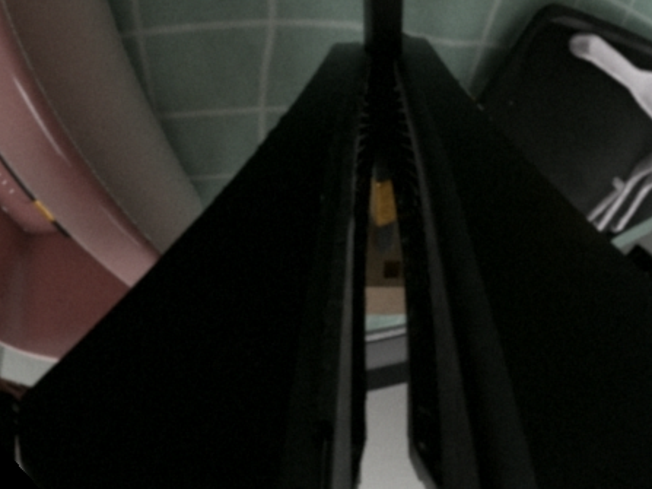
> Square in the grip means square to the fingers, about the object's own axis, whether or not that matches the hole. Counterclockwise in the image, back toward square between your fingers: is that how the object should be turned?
No
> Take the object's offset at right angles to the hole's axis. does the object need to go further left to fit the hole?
no
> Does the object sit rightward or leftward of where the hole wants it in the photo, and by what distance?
Leftward, 3.8 mm
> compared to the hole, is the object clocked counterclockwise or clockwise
counterclockwise
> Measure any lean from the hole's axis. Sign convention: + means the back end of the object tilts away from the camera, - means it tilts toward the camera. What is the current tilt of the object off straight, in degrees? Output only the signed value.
-2
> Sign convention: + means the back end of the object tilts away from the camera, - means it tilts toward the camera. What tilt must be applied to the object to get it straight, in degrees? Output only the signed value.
+2
